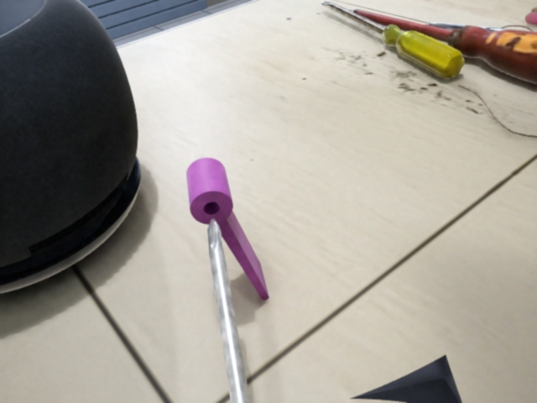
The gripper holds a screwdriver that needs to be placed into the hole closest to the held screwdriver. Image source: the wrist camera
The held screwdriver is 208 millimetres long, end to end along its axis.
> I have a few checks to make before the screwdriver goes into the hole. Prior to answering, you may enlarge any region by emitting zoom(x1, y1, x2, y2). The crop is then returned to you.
zoom(160, 170, 260, 270)
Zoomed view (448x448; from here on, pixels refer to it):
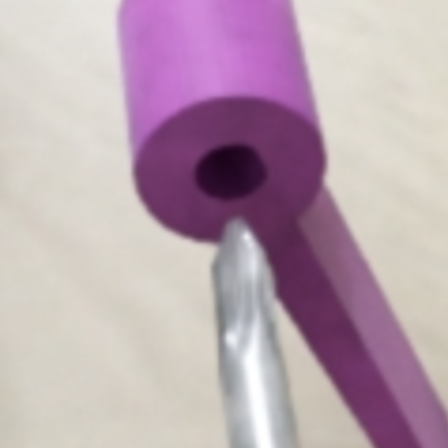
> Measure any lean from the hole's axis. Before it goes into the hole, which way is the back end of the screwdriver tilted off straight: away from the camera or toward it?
The back end is tilted 12° away from the camera.
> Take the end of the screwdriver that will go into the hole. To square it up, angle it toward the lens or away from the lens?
Away from the lens
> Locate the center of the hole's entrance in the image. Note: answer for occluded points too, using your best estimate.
(231, 172)
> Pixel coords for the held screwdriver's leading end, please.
(235, 222)
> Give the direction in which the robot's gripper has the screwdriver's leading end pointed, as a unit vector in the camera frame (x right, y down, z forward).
[-0.19, -0.76, 0.62]
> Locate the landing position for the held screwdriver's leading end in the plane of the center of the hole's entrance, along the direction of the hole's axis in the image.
(227, 172)
